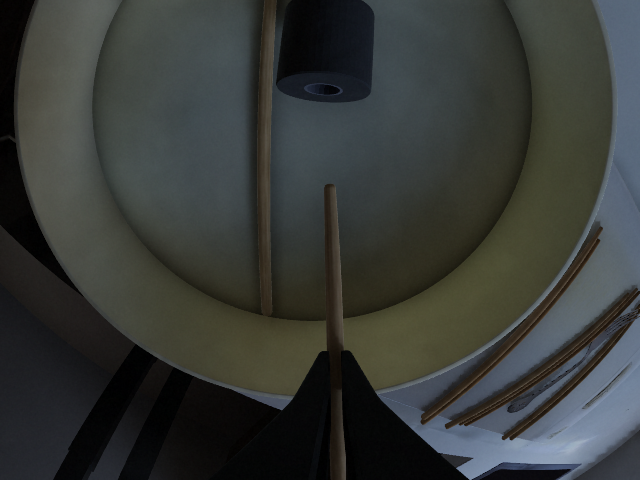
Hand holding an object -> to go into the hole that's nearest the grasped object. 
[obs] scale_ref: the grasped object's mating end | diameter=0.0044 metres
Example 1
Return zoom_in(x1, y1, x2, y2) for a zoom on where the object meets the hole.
zoom_in(240, 30, 470, 260)
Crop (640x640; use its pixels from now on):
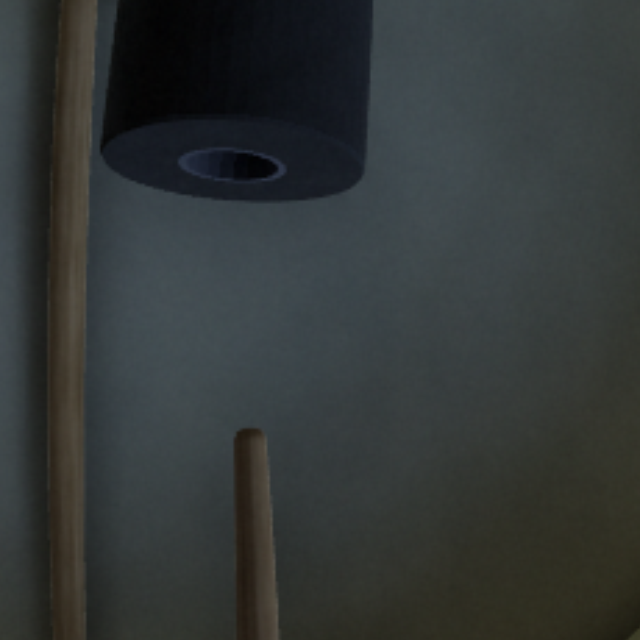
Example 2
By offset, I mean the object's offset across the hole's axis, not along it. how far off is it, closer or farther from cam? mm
farther, 2 mm
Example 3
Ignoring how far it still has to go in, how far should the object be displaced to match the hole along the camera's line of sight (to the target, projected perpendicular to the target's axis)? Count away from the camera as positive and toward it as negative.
-2 mm
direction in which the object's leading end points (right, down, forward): [-0.04, -0.99, -0.12]
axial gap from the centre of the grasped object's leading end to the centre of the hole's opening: 30 mm
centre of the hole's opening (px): [232, 166]
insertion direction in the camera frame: [0.08, -0.98, -0.17]
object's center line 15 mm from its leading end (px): [254, 559]
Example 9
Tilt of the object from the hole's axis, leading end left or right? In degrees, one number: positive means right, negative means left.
-7
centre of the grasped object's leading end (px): [249, 427]
